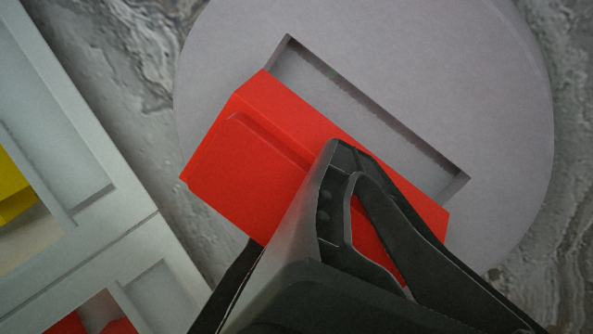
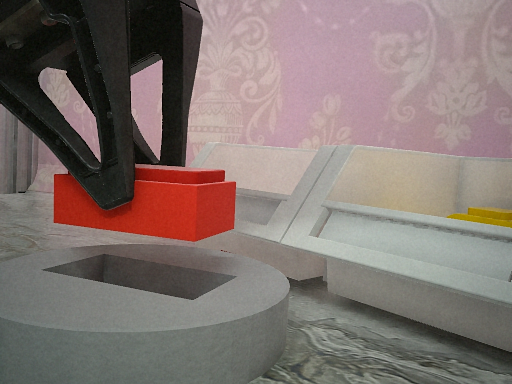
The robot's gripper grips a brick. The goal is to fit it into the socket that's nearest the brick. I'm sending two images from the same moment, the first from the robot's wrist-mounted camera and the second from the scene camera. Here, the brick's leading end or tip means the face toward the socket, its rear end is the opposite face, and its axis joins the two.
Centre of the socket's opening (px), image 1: [344, 147]
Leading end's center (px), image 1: [324, 179]
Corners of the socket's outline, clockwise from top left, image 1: [286, 32], [472, 178], [395, 250], [228, 119]
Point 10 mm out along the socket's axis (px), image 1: [335, 161]
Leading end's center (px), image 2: [145, 225]
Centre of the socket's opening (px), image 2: [141, 273]
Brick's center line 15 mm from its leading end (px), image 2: [145, 188]
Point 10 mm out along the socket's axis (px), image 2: [142, 248]
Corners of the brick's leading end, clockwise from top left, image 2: [52, 222], [107, 213], [234, 228], [195, 242]
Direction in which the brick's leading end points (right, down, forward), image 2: [-0.05, 0.99, 0.09]
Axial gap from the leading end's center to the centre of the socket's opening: 19.0 mm
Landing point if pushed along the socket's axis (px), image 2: [143, 272]
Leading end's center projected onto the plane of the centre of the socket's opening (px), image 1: [342, 151]
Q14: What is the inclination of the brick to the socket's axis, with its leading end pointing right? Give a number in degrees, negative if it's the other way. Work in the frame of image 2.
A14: +1
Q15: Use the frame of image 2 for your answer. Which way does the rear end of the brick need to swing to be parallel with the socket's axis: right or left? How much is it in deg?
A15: 1° right
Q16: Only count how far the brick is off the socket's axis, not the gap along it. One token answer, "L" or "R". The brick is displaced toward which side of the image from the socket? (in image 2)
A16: R
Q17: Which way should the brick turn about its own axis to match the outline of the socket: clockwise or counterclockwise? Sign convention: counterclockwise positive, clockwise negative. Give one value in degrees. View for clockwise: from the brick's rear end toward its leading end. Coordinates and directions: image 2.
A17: 0
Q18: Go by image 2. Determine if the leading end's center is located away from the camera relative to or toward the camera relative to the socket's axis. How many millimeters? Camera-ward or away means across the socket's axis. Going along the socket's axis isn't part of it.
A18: 1.3 mm away
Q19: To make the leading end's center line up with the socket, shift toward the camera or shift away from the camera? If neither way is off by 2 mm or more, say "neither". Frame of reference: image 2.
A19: neither
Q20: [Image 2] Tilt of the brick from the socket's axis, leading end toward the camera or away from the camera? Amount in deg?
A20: 1° away
